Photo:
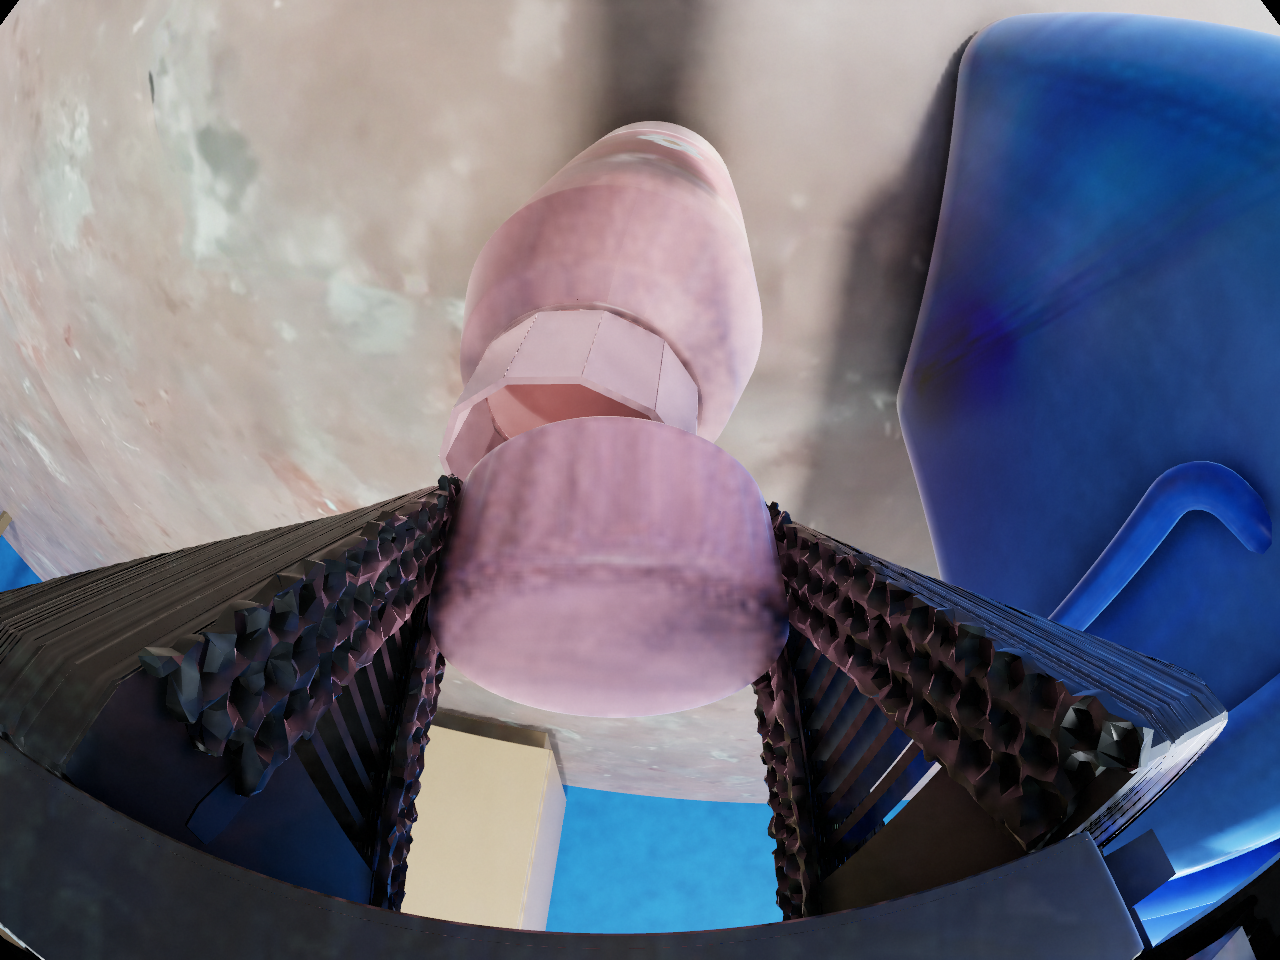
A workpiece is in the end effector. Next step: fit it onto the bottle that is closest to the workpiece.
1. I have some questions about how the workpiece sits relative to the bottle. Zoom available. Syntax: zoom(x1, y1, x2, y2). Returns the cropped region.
zoom(280, 180, 900, 800)
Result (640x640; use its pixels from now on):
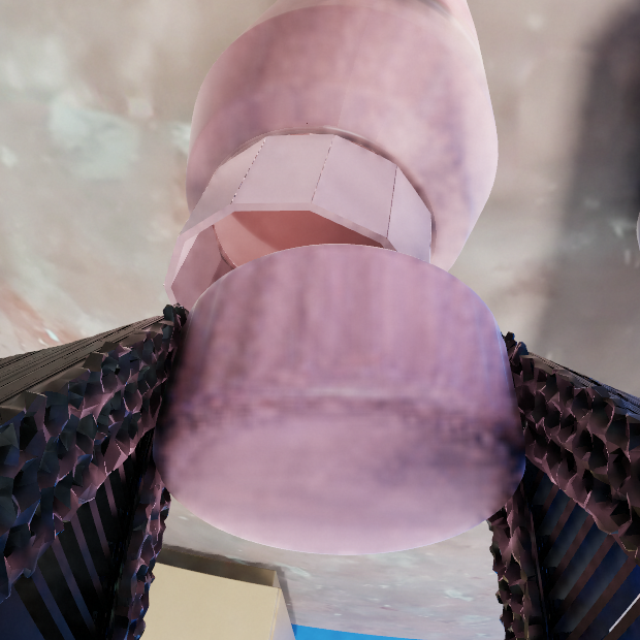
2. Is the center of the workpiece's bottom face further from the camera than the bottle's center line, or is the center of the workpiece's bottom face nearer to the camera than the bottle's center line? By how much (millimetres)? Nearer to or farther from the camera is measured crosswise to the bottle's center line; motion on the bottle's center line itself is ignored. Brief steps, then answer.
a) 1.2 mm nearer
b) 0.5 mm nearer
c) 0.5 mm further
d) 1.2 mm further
Leading end at [342, 359], bottle at [292, 314]
Gap along the axis ≈ 6.5 mm
Pushed straight on, it lands at [347, 331]
Its miss has a component of 4.8 px further from the camera
Scale that way ≈ 3.87 px/mm
Offset = 4.8 / 3.87 = 1.2 mm
Answer: d
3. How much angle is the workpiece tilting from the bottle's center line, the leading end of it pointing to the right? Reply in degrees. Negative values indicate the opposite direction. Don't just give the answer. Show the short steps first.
Leading end at [342, 359]
20 mm back along its center line: [338, 465]
If it were straight, that would be at [323, 463]
The difference has a component of 15.4 px to the right
At about 6.82 px/mm, that's 15.4 / 6.82 = 2.3 mm
Its rear end leans asin(2.3 / 20) = 7° that way, so its leading end points to the left
Answer: -7
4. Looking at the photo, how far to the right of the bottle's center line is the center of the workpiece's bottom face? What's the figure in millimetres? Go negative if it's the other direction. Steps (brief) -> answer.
Leading end at [342, 359], bottle at [292, 314]
Gap along the axis ≈ 6.5 mm
Pushed straight on, it lands at [347, 331]
Its miss has a component of 56.9 px to the right
Scale that way ≈ 5.72 px/mm
Offset = 56.9 / 5.72 = 9.9 mm
Answer: 9.9
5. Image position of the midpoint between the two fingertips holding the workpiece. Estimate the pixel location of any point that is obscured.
[340, 361]
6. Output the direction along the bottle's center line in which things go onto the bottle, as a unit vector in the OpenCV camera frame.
[0.10, -0.70, 0.70]
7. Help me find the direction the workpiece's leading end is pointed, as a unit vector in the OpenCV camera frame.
[-0.01, -0.72, 0.70]
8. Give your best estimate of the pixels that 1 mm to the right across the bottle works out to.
5.7
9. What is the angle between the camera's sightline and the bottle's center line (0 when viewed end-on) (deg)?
47 degrees
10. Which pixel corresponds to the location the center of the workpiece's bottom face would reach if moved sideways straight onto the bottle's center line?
[285, 341]
